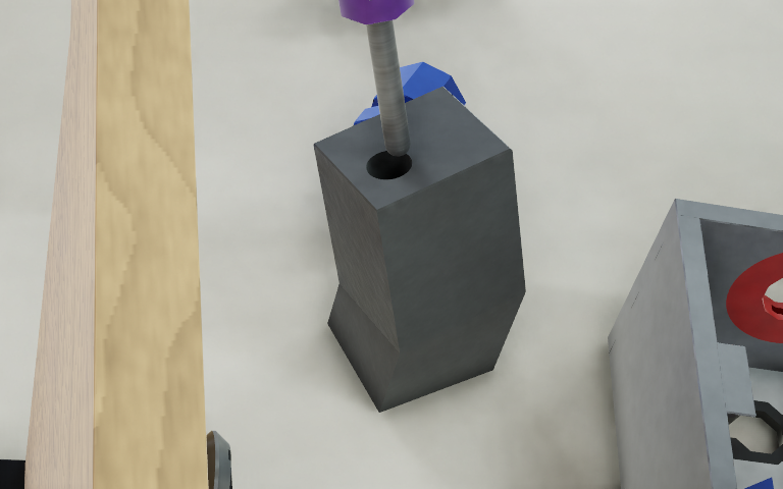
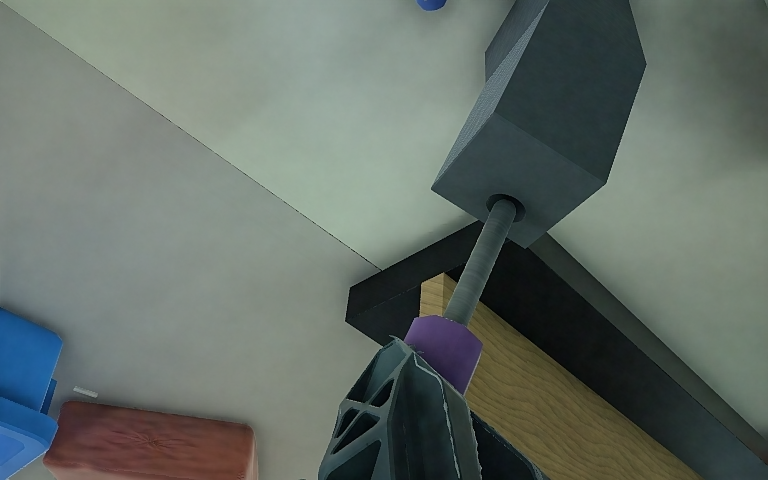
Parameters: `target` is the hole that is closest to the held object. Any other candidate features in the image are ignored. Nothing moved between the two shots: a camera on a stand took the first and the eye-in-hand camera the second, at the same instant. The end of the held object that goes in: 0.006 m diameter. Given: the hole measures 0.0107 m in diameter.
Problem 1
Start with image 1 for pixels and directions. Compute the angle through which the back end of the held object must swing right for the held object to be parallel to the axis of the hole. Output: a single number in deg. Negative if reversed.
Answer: 0
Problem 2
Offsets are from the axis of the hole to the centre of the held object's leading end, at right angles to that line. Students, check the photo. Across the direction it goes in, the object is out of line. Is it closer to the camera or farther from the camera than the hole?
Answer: Farther
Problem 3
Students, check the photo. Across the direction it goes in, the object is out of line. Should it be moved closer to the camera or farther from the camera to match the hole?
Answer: Closer
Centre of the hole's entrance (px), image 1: (389, 164)
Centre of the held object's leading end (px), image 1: (399, 153)
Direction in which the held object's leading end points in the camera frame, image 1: [0.12, 0.75, 0.65]
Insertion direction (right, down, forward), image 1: [0.12, 0.74, 0.66]
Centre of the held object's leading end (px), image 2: (507, 202)
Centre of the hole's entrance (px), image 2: (505, 208)
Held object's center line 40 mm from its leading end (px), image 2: (451, 329)
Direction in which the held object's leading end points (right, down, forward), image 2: [0.41, -0.74, 0.53]
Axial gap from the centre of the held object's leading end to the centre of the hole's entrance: 1.0 mm
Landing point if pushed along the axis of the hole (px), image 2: (509, 200)
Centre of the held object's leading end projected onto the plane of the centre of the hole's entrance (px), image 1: (399, 156)
